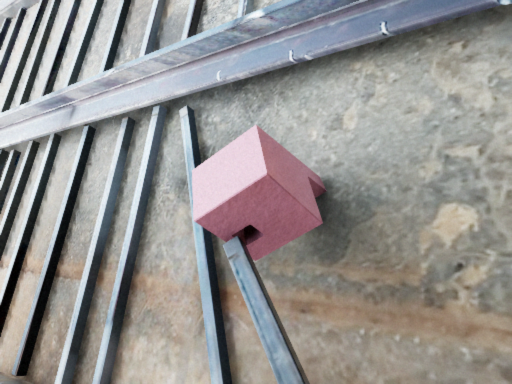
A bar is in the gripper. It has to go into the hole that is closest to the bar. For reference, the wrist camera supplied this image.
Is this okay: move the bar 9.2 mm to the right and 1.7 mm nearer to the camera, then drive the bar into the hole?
No. Swing the bar's back end 12 degrees to the left and 7 degrees further from the camera, pivoting on its leading end. Turn it 13 degrees anticlockwise, as seen from its back end. Then make that move, and slide it straight in.
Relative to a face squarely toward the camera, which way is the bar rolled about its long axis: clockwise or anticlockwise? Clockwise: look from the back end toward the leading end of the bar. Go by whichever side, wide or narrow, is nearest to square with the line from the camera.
Anticlockwise
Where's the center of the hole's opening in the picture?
[248, 235]
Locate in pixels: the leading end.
[234, 244]
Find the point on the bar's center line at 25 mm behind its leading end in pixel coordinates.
[247, 274]
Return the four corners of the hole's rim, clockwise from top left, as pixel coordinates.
[231, 235], [250, 224], [264, 234], [246, 245]
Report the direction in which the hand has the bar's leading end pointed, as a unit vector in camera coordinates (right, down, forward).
[-0.33, -0.57, 0.75]
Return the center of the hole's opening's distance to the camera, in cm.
24.6 cm
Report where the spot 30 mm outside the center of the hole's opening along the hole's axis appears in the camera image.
[254, 277]
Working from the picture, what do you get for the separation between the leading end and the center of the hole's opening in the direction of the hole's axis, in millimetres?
4.1
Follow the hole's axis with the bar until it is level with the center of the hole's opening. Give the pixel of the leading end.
[233, 239]
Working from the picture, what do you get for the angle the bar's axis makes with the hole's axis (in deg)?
14
